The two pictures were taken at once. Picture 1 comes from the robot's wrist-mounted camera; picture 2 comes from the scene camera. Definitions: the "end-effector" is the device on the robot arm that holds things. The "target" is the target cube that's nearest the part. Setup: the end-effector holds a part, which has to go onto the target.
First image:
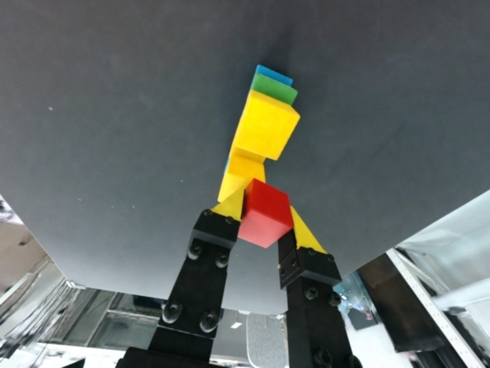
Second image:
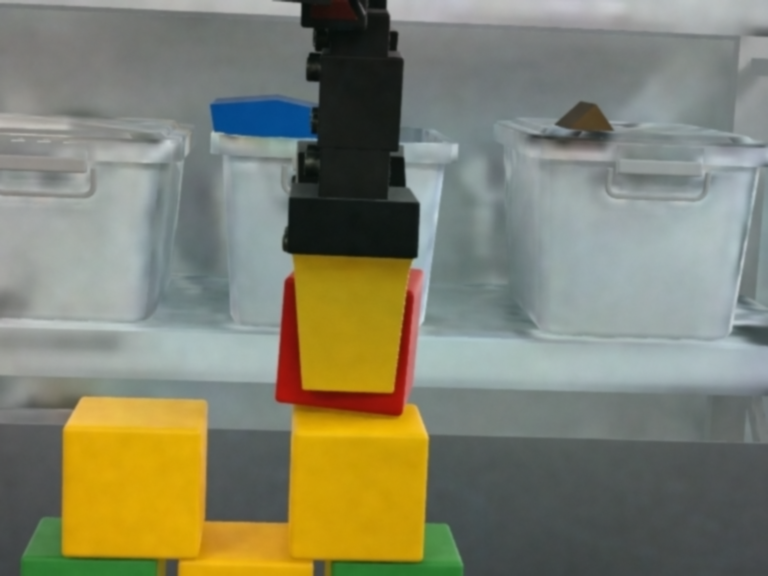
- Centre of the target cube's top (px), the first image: (240, 193)
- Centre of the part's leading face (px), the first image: (260, 198)
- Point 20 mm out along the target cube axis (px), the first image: (238, 212)
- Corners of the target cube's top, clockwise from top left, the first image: (226, 172), (266, 184), (251, 211), (217, 201)
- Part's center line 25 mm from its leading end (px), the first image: (259, 224)
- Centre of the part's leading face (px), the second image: (345, 394)
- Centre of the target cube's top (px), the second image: (358, 416)
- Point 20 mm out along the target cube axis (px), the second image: (361, 331)
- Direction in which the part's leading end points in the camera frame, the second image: [-0.09, 0.98, 0.20]
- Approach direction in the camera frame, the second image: [-0.04, 0.99, 0.15]
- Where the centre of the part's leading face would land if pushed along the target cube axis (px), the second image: (345, 401)
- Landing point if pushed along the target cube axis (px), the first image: (260, 196)

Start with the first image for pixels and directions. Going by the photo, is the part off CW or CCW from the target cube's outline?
It's off 10° CW.

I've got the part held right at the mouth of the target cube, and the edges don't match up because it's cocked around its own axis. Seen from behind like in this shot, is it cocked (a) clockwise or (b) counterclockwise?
a

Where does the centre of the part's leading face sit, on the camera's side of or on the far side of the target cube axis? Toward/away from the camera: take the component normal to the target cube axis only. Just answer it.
Far side

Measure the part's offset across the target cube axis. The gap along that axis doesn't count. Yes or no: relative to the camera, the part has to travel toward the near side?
Yes

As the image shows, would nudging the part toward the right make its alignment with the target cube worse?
Yes

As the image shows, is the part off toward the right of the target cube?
Yes

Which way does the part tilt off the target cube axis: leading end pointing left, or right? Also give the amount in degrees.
Right, 3°

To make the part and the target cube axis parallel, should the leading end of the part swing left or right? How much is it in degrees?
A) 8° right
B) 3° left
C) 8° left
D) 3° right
B

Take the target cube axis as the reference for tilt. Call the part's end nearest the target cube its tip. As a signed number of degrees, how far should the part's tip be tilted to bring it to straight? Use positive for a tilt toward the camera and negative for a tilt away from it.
-2°

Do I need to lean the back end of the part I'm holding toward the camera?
Yes.
